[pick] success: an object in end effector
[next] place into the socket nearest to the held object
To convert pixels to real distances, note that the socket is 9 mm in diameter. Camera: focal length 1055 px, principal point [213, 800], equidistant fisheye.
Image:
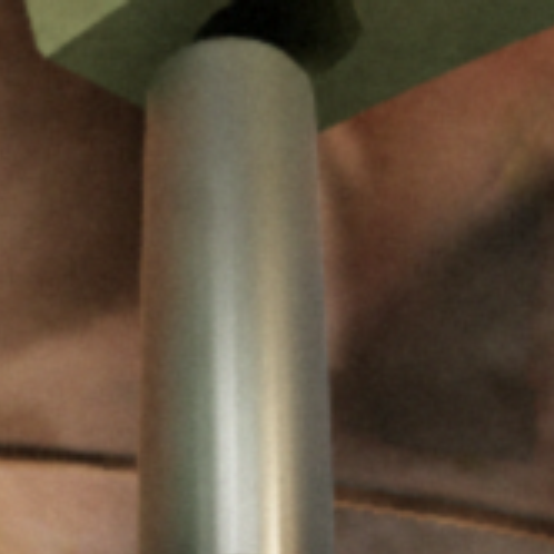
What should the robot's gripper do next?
Tilt the object's back end 13° right and 8° away from the camera, pivoting on its leading end. Shift the object 3 mm right and 1 mm away from the camera. Then guide it straight in.
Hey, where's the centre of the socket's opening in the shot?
[276, 41]
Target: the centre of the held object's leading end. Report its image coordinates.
[229, 81]
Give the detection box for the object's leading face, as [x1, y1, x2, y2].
[147, 28, 312, 129]
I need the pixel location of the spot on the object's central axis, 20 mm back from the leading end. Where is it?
[234, 445]
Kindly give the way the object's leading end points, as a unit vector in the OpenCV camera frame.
[0.00, -1.00, 0.04]
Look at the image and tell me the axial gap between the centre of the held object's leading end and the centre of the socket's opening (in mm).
3 mm
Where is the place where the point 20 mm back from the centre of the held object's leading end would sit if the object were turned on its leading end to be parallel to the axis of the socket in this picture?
[350, 444]
